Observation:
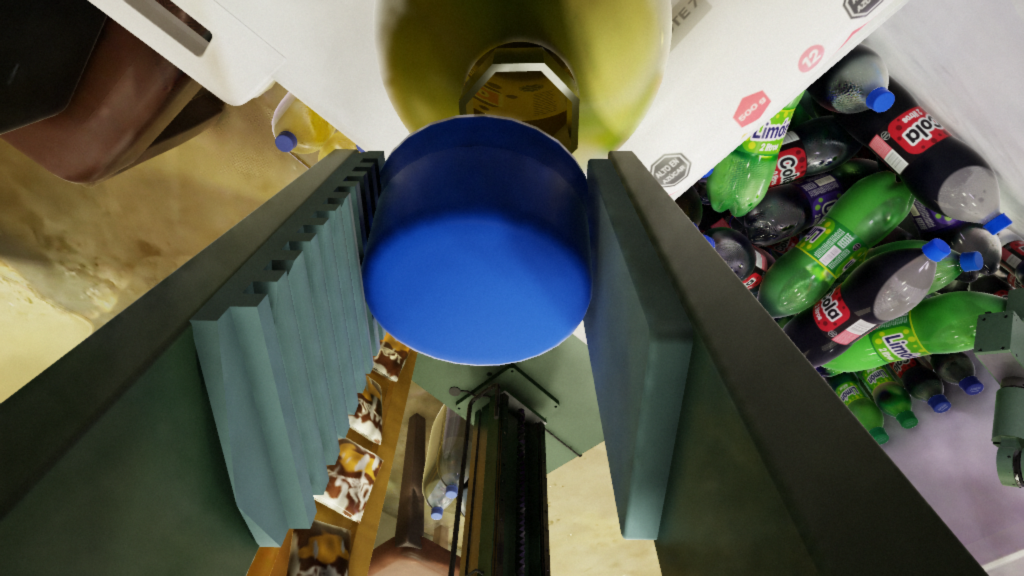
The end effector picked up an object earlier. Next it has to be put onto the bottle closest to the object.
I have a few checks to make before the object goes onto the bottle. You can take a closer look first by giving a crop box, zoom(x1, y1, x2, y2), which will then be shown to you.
zoom(310, 0, 700, 390)
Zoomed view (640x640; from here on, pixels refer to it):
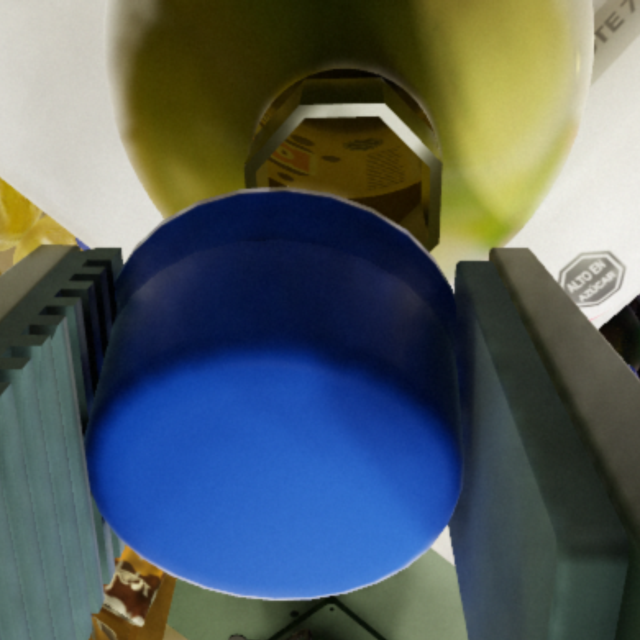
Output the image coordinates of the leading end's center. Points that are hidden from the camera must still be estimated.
(285, 345)
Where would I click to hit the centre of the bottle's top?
(341, 206)
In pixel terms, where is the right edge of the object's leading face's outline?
(458, 358)
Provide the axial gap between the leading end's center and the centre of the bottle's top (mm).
36
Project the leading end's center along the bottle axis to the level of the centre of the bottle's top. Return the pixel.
(303, 217)
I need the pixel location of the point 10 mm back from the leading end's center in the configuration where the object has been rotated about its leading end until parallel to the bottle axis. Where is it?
(277, 399)
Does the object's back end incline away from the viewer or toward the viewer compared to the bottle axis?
Away
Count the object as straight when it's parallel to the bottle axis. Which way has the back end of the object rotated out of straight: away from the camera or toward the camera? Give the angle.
Away from the camera, 13°
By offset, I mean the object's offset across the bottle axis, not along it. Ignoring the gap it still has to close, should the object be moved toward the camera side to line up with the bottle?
Yes
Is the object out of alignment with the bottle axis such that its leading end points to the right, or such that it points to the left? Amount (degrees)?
1° left
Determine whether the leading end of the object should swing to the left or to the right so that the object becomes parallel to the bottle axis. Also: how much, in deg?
1° right
